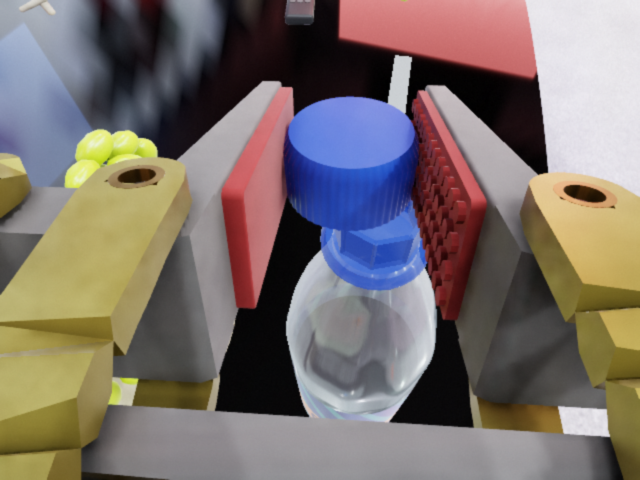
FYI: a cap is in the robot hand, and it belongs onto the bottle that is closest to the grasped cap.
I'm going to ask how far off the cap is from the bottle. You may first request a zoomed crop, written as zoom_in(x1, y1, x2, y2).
zoom_in(230, 90, 540, 400)
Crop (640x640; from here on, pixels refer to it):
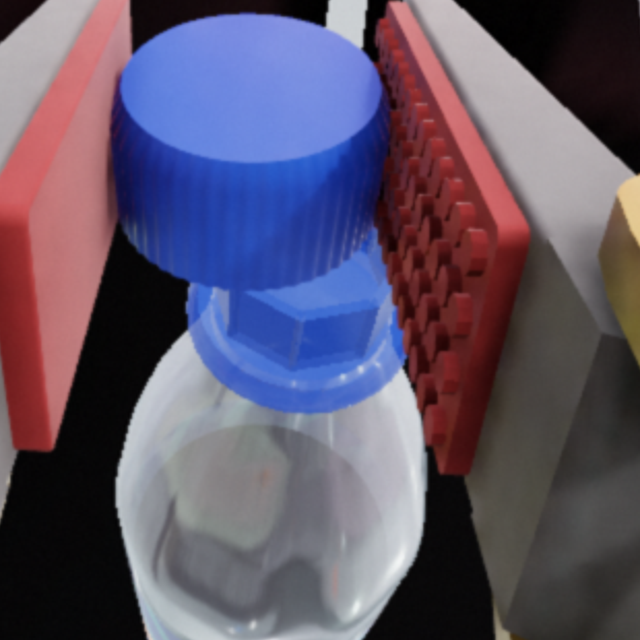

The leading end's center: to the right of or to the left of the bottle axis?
Left

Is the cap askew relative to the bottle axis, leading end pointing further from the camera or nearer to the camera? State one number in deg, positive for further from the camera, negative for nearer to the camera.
-10

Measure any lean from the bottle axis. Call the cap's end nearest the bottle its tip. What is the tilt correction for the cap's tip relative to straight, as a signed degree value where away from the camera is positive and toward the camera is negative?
+10°
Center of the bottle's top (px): (313, 236)
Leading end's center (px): (245, 198)
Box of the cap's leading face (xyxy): [116, 121, 375, 291]
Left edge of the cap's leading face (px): (118, 187)
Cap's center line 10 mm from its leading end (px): (248, 128)
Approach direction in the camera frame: [0.02, 0.53, 0.85]
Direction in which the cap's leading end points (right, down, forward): [0.02, 0.67, 0.74]
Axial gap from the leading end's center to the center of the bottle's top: 7 mm
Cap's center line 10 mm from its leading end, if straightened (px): (248, 138)
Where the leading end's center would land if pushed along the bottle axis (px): (242, 233)
